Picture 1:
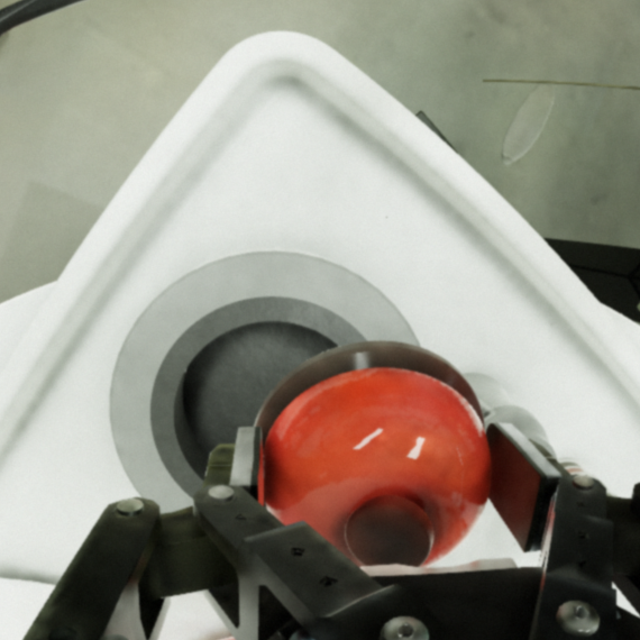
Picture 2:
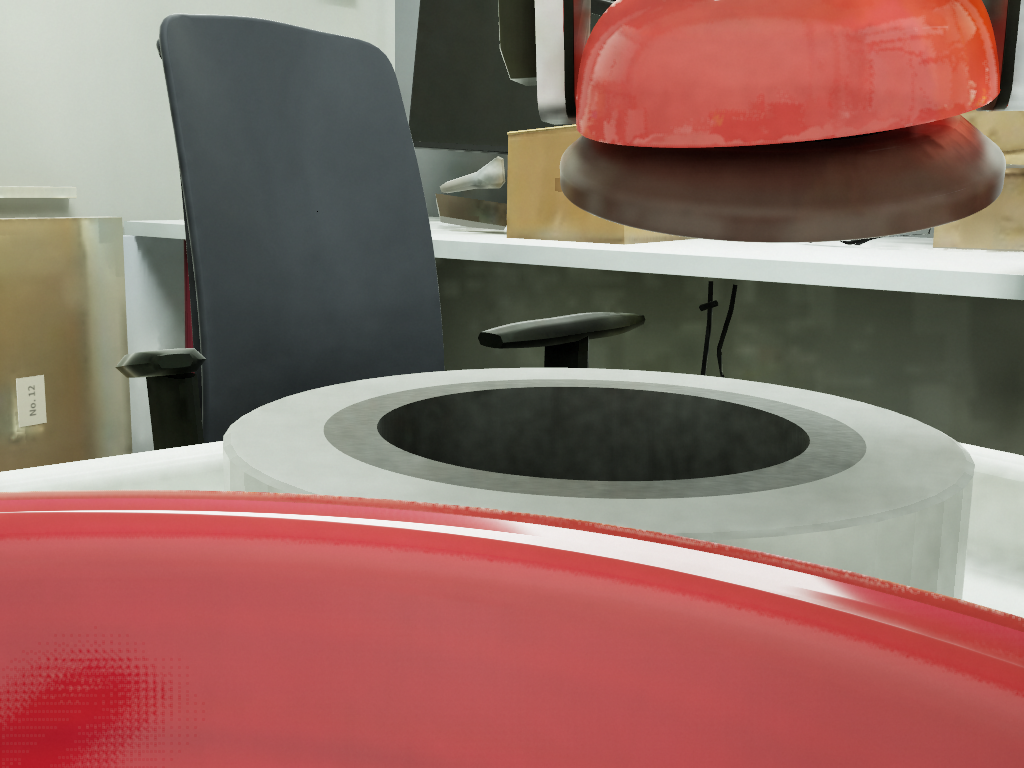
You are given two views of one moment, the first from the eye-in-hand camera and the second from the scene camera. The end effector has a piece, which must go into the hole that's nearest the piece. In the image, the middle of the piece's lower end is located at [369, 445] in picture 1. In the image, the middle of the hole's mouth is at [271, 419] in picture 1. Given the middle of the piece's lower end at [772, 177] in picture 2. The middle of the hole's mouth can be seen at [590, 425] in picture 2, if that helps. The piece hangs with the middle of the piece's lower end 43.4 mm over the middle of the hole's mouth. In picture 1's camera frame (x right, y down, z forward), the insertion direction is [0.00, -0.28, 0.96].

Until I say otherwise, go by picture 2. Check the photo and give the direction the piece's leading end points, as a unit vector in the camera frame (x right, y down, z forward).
[0.05, 0.91, 0.42]
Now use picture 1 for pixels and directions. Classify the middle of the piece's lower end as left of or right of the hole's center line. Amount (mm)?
right, 29.6 mm
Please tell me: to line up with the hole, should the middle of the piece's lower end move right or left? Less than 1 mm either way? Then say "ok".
left
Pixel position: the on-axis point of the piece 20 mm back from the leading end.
[378, 488]
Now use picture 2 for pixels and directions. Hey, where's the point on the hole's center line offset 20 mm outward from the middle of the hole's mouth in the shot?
[594, 312]
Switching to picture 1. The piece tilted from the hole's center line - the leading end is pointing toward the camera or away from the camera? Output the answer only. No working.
toward
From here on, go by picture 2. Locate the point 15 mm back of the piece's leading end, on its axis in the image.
[776, 88]
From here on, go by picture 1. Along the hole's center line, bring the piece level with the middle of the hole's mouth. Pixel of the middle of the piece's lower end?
[348, 402]
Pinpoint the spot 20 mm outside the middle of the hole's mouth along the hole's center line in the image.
[273, 438]
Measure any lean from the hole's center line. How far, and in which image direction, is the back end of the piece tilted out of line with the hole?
5° to the left
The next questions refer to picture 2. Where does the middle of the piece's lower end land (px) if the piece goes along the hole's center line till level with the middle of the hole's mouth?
[758, 427]
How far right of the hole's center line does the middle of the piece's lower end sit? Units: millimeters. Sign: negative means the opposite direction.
29.2
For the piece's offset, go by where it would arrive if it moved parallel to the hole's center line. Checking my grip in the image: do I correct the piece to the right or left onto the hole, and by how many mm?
Left, 29.2 mm
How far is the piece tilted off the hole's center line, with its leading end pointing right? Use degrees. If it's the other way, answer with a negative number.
2
